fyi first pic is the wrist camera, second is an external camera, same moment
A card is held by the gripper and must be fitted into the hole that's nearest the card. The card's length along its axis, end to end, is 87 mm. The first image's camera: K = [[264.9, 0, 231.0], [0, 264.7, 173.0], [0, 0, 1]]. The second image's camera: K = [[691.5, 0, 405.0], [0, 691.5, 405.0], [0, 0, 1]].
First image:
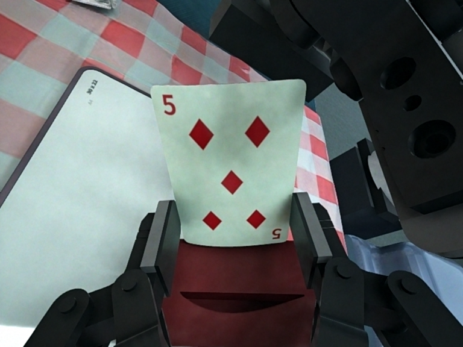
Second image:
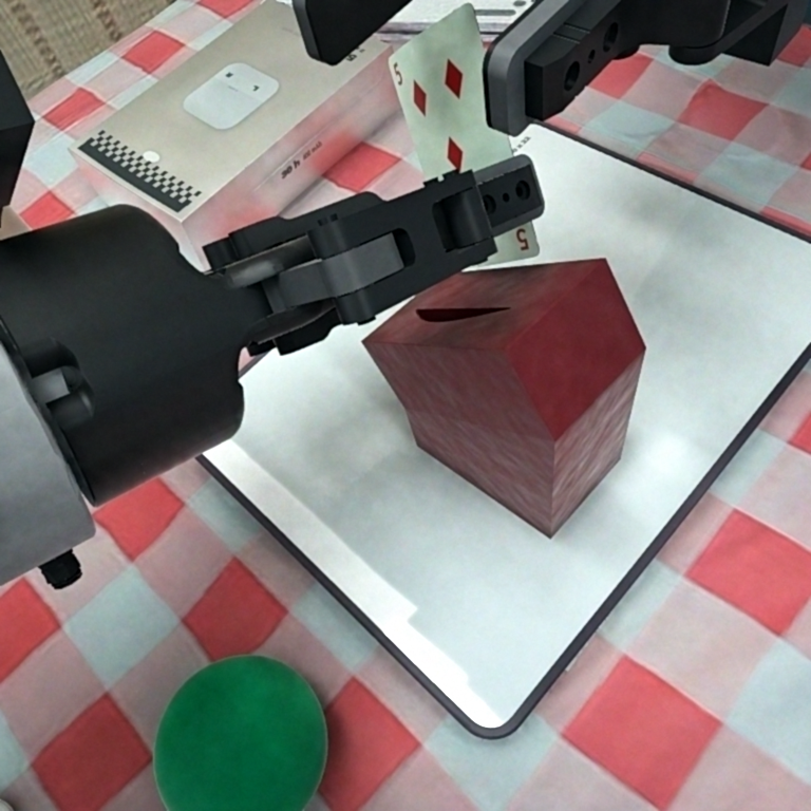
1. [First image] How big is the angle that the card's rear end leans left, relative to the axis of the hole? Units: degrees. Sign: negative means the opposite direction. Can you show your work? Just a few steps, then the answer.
Leading end at [235, 243]
50 mm back along its center line: [231, 168]
If it were straight, that would be at [234, 190]
The difference has a component of 3.4 px left
At about 2.42 px/mm, that's 3.4 / 2.42 = 1.4 mm
Its rear end leans asin(1.4 / 50) = 2° that way, so its leading end points right
So: 2

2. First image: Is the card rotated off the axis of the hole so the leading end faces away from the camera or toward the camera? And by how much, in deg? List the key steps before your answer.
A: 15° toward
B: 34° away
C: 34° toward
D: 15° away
Leading end at [235, 243]
50 mm back along its center line: [231, 168]
If it were straight, that would be at [234, 190]
The difference has a component of 24.9 px away from the camera
At about 1.92 px/mm, that's 24.9 / 1.92 = 13.0 mm
Its rear end leans asin(13.0 / 50) = 15° that way, so its leading end points toward the camera
So: A

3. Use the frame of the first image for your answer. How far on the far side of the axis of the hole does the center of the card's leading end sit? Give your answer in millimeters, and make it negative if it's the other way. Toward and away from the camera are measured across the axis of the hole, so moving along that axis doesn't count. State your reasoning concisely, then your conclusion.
The first image: leading end at [235, 243], hole at [241, 302]
The second image: leading end at [490, 264], hole at [451, 315]
Let g be the gap along the axis, d the offset away from the first image's camera, and s the offset to the right in the first image
s ≈ -3.1 mm
In the first image it looks 28.5 mm out along the axis: 0.22 g + 0.97 d + 0.05 s = 28.5
In the second image it looks 9.2 mm out along the axis: 0.94 g + 0.16 d - 0.29 s = 9.2
Solving: g = 4.0 mm, d = 28.6 mm
So: 28.6

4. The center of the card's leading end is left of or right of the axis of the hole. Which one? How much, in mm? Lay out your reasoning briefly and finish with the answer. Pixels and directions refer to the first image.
Leading end at [235, 243], hole at [241, 302]
Gap along the axis ≈ 3.9 mm
Pushed straight in, it lands at [235, 246]
Its miss has a component of 5.9 px left
Scale that way ≈ 1.93 px/mm
Offset = 5.9 / 1.93 = 3.1 mm
So: Left, 3.1 mm
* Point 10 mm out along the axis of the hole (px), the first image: [241, 297]
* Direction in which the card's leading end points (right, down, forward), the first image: [0.04, 0.81, 0.59]
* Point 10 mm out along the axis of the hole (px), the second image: [438, 293]
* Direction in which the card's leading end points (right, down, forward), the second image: [0.32, 0.91, 0.27]
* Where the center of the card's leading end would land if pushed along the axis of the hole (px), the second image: [495, 273]

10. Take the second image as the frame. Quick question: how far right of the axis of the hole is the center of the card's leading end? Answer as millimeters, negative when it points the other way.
22.5

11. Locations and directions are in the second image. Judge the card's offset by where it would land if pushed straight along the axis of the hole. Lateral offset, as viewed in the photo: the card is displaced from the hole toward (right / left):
Right
